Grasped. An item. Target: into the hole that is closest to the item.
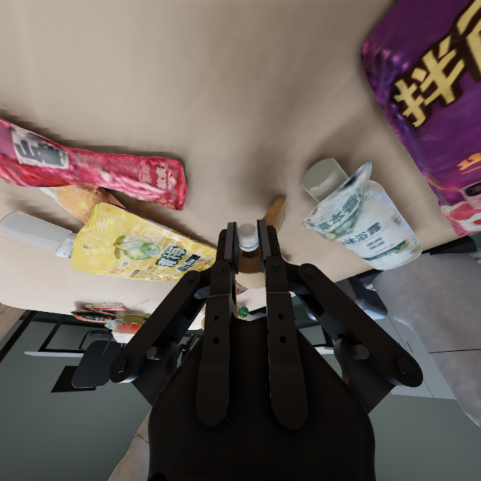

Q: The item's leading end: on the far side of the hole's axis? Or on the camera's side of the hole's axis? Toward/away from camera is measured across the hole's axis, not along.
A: camera's side
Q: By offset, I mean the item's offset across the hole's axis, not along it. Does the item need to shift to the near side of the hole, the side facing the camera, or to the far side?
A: far
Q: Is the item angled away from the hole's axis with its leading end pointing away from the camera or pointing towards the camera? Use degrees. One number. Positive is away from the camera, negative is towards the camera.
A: -2
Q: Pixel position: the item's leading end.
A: (249, 243)
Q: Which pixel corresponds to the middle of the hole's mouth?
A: (251, 248)
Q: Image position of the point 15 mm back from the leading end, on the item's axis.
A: (247, 231)
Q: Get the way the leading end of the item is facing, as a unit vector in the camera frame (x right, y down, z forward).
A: [0.12, 0.66, 0.74]
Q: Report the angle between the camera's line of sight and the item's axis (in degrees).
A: 40°
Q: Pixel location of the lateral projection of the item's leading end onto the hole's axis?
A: (248, 238)
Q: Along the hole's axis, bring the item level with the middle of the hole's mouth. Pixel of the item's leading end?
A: (251, 253)
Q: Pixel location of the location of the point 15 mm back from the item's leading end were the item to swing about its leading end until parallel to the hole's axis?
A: (246, 232)
